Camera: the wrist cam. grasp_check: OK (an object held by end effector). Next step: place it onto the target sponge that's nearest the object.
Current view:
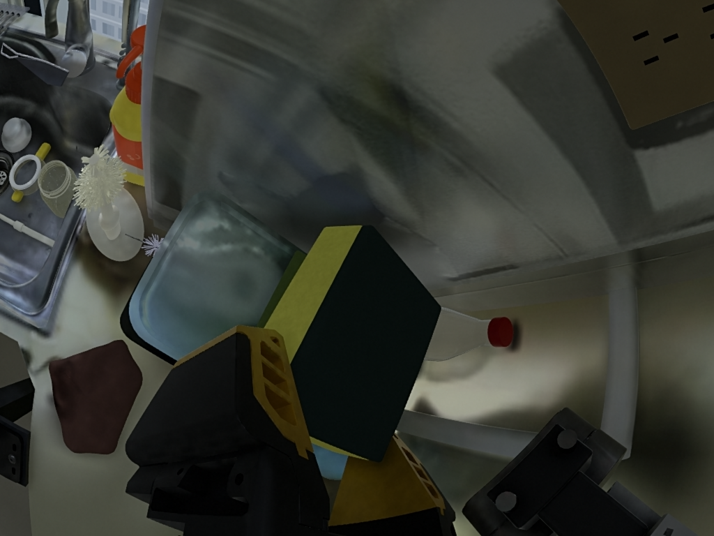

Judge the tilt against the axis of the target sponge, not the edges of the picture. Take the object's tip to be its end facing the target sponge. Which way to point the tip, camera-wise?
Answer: Away from the camera.
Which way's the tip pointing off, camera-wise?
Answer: Toward the camera.
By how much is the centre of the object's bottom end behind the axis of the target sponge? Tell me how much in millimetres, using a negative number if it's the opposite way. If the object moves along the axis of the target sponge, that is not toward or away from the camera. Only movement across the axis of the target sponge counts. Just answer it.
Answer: -11.0
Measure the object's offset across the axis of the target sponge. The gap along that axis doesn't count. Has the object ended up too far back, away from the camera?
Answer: No
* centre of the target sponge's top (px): [313, 341]
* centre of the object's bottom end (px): [334, 343]
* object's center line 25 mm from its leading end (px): [372, 345]
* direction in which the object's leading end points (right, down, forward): [-0.74, 0.13, 0.66]
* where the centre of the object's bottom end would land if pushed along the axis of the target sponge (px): [298, 340]
